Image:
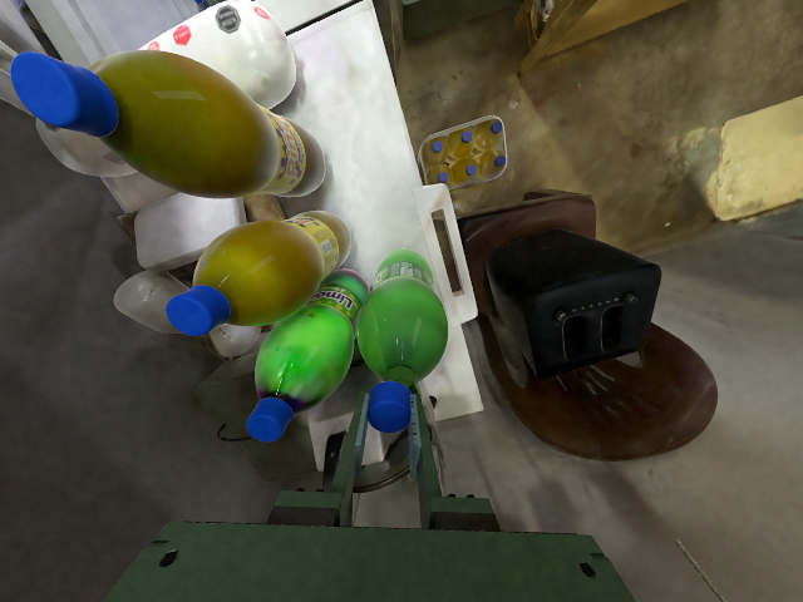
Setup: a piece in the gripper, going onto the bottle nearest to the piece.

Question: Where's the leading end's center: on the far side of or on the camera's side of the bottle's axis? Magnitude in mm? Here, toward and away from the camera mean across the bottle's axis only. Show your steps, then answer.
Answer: Leading end at (390, 398), bottle at (401, 391)
Gap along the axis ≈ 4.6 mm
Pushed straight on, it lands at (390, 393)
Its miss has a component of 2.1 px away from the camera
Scale that way ≈ 1.06 px/mm
Offset = 2.1 / 1.06 = 2.0 mm
Final answer: 2.0 mm to the far side

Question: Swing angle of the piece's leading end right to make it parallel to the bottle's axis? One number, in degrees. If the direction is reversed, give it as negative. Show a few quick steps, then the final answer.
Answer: Leading end at (390, 398)
10 mm back along its center line: (389, 408)
If it were straight, that would be at (389, 408)
The difference has a component of 0.1 px right
At about 1.45 px/mm, that's 0.1 / 1.45 = 0.1 mm
Its tail end leans asin(0.1 / 10) = 1° that way, so its leading end points left
Final answer: 1

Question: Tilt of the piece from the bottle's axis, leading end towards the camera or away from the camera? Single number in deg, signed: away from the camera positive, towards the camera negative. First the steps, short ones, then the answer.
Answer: If it were straight, the piece would be seen about 43° from end-on
It's seen about 44° from end-on
Its tail end leans 44 - 43 = 1° away from the camera, so its leading end points towards the camera
Final answer: -1
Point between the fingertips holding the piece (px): (389, 407)
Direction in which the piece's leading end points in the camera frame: [0.00, -0.40, 0.92]
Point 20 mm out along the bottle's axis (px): (400, 412)
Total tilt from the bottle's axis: 1°
